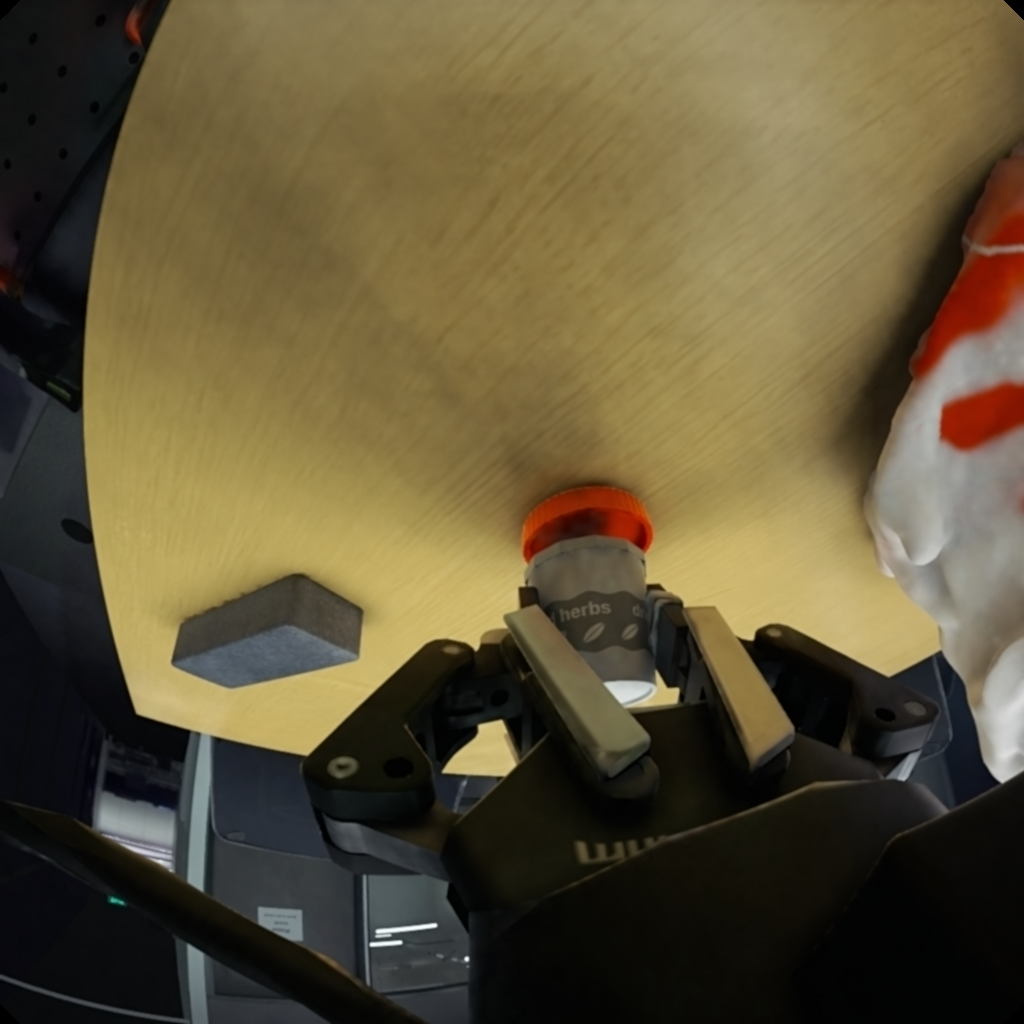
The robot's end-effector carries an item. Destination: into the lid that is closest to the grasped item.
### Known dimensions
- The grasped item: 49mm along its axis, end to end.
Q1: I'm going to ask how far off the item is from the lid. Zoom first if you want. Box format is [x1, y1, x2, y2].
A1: [400, 460, 690, 750]
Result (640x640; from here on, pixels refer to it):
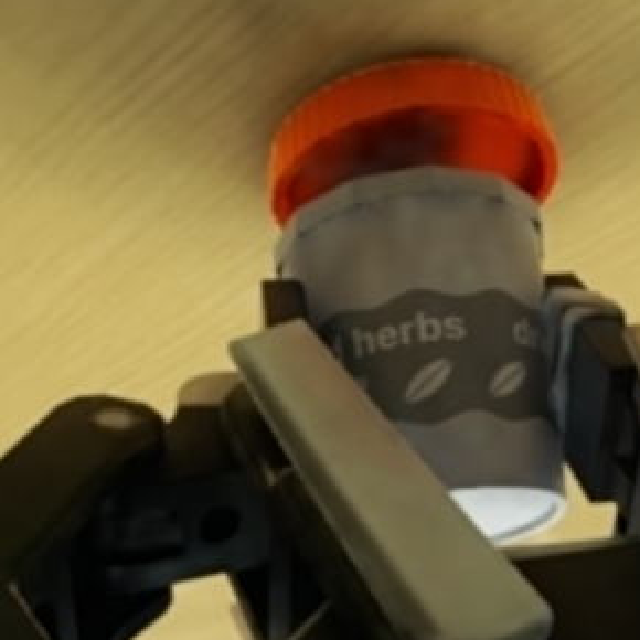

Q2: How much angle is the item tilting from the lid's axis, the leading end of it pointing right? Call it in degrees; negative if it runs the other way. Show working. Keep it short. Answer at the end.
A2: Leading end at (409, 243)
30 mm back along its center line: (431, 408)
If it were straight, that would be at (435, 407)
The difference has a component of 3.7 px left
At about 6.47 px/mm, that's 3.7 / 6.47 = 0.6 mm
Its back end leans asin(0.6 / 30) = 1° that way, so its leading end points right
Answer: 1

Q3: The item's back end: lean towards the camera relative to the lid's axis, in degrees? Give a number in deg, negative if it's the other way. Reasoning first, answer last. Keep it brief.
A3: If it were straight, the item would be seen about 60° from end-on
It's seen about 60° from end-on
Its back end leans 60 - 60 = 0°
Answer: 0

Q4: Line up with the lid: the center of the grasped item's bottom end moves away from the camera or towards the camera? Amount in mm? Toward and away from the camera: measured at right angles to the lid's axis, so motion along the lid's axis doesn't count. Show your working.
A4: Leading end at (409, 243), lid at (417, 193)
Gap along the axis ≈ 11.3 mm
Pushed straight in, it lands at (399, 187)
Its miss has a component of 9.2 px towards the camera
Scale that way ≈ 3.09 px/mm
Offset = 9.2 / 3.09 = 3.0 mm
Answer: 3.0 mm away

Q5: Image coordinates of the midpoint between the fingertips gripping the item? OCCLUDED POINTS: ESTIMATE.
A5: (415, 330)

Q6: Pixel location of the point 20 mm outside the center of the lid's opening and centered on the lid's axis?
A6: (434, 293)

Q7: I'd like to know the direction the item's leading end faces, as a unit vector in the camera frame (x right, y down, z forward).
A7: [-0.04, -0.79, 0.61]

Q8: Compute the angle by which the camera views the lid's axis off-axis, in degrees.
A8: 58

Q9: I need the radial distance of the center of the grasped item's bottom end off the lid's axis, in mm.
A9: 4.1
